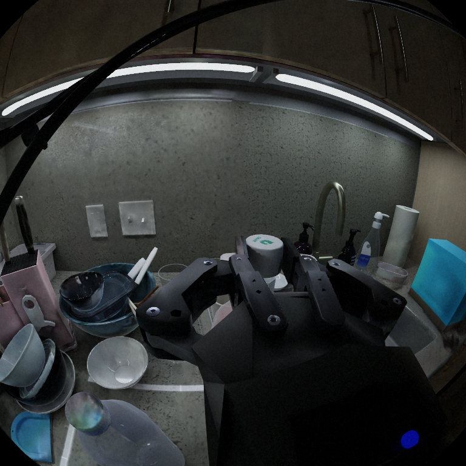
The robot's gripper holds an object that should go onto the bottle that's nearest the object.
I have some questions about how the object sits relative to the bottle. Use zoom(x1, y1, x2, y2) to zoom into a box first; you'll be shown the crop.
zoom(200, 220, 300, 320)
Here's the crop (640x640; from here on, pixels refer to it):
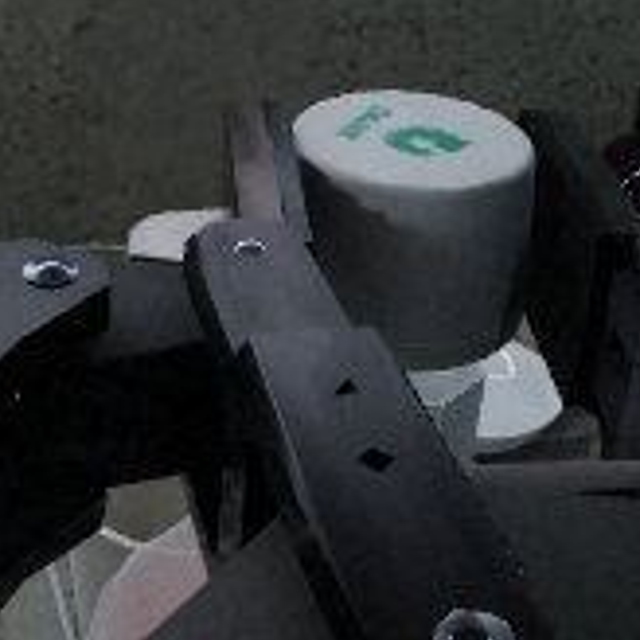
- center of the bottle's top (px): (391,355)
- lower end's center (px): (394,302)
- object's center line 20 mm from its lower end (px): (410,159)
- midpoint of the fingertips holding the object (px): (393,174)
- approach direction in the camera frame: [-0.04, 0.93, 0.36]
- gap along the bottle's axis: 16 mm
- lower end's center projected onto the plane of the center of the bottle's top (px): (382,402)
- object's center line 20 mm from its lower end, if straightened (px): (410,158)

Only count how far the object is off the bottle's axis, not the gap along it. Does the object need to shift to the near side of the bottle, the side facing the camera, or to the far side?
far

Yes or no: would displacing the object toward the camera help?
No

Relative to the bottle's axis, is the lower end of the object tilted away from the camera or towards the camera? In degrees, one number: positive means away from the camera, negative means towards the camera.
+1
